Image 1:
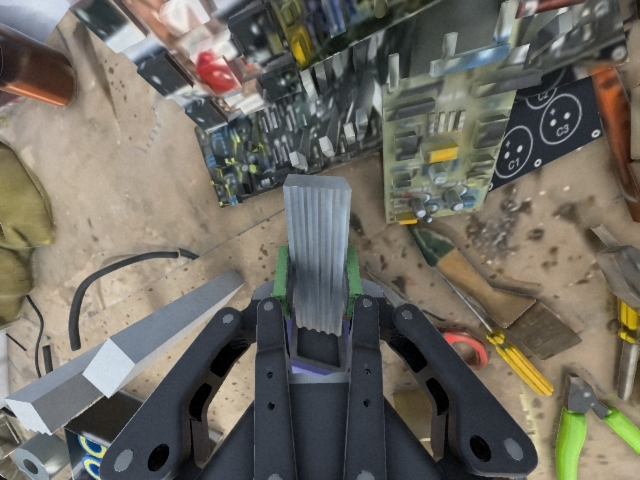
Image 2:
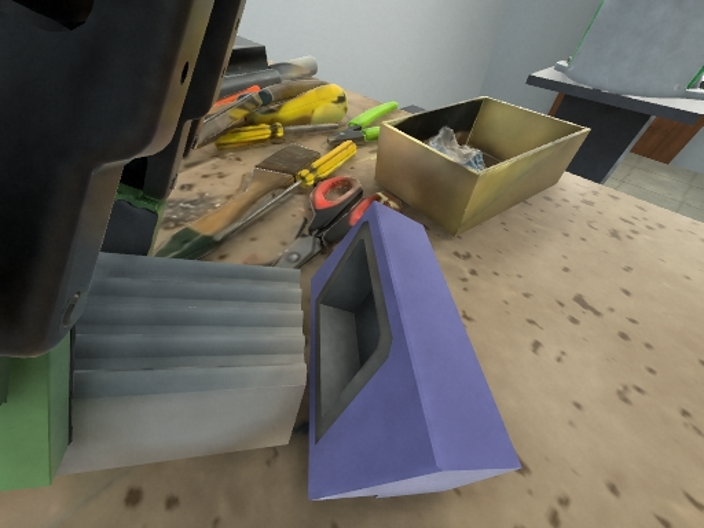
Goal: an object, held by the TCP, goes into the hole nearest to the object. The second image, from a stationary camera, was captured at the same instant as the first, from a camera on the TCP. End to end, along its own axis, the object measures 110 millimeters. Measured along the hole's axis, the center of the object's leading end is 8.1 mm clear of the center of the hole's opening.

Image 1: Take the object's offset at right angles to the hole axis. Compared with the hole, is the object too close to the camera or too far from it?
Too far

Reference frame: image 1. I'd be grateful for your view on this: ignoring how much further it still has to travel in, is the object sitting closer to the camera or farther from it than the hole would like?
farther
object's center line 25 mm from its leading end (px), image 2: (199, 352)
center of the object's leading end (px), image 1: (317, 316)

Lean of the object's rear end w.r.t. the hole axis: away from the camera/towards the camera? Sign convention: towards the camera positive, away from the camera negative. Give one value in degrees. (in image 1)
-15
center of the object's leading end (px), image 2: (294, 350)
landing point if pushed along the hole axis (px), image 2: (318, 354)
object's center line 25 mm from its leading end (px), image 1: (317, 294)
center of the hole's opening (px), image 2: (344, 319)
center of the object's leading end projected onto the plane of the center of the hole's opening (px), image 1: (317, 320)
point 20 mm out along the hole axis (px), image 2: (277, 302)
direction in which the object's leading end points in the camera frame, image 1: [0.01, 0.87, 0.50]
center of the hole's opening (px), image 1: (317, 340)
